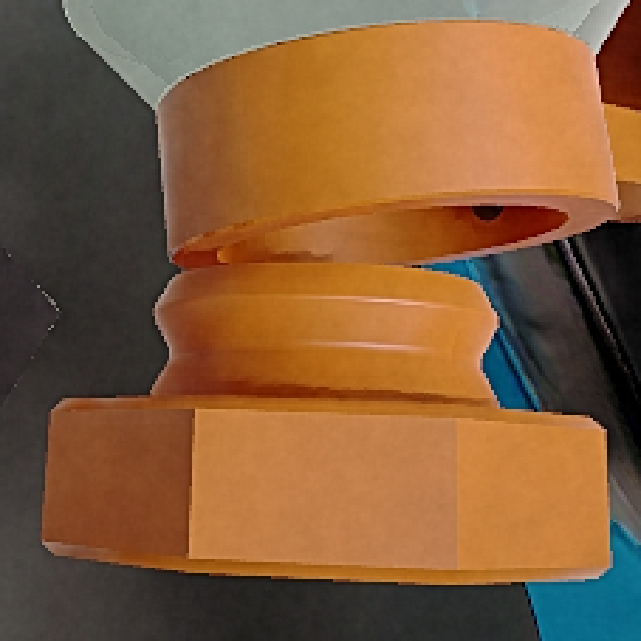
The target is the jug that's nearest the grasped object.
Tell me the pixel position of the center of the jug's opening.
[390, 240]
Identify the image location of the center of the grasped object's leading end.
[324, 286]
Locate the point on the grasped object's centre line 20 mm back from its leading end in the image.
[321, 522]
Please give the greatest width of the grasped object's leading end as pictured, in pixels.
327 px
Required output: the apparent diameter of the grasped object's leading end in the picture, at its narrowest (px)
46 px
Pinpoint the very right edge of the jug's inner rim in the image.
[568, 221]
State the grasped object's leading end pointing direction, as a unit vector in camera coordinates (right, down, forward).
[0.04, -0.96, 0.27]
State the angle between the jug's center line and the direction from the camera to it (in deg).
82°
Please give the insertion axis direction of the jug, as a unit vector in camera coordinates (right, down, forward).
[-0.09, -0.96, 0.25]
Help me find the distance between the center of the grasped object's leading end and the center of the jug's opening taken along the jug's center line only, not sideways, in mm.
3.6 mm
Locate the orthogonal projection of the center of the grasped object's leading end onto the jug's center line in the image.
[395, 280]
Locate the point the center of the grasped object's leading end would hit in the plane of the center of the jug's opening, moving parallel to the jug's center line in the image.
[320, 246]
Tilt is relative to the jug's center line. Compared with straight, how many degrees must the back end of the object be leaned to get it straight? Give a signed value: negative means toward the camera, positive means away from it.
+2°
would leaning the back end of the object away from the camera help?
yes
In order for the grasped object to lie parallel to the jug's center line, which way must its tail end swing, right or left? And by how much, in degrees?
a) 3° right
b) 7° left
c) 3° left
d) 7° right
d
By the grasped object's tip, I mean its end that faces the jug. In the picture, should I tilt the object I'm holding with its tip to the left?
Yes
